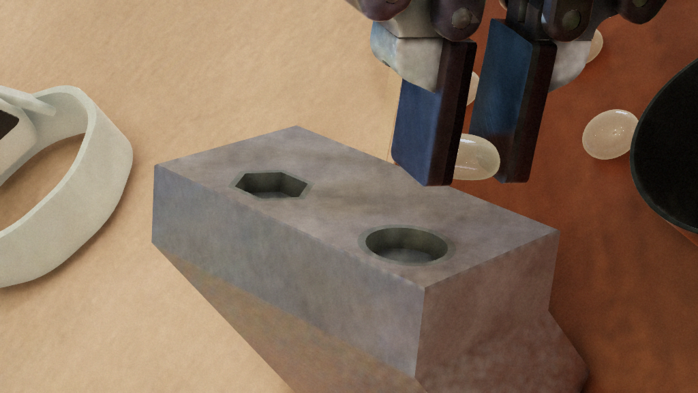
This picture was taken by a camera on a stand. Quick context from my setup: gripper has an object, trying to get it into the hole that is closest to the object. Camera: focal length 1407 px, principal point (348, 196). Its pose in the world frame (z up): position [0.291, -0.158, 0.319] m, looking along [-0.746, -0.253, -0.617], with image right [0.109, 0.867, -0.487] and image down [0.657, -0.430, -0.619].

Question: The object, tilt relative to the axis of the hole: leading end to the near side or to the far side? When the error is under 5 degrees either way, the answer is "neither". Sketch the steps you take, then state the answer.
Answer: If it were straight, the object would be seen about 69° from end-on
It's seen about 76° from end-on
Its rear end leans 76 - 69 = 7° to the far side, so its leading end points to the near side
So: Near side
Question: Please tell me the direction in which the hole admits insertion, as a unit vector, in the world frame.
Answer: [0.31, -0.57, -0.76]
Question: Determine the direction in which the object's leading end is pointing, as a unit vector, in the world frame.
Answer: [0.43, -0.56, -0.71]
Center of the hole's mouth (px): (406, 244)
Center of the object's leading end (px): (460, 174)
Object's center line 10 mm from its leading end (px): (464, 135)
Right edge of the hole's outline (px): (448, 249)
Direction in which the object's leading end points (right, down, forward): [-0.09, 0.96, 0.26]
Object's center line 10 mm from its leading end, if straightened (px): (464, 137)
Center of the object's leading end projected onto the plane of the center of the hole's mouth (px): (450, 248)
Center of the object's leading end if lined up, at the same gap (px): (415, 170)
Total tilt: 7 degrees
